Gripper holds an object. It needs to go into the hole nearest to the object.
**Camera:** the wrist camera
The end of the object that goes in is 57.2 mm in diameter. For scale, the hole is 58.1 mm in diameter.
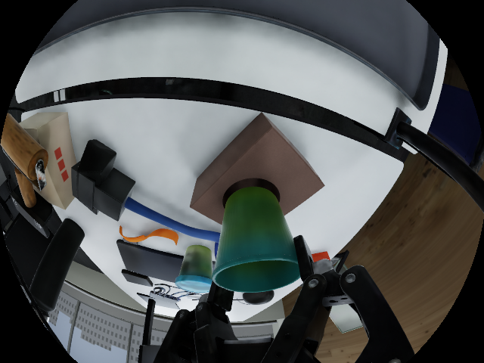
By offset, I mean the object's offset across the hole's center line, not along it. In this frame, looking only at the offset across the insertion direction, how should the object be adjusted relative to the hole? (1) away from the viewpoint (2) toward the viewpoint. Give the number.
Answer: 2
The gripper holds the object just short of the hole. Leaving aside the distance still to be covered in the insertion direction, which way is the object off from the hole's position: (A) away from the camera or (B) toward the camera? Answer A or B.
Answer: A
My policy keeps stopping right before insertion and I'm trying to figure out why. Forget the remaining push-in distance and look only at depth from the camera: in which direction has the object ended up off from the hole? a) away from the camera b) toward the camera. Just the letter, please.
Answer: a
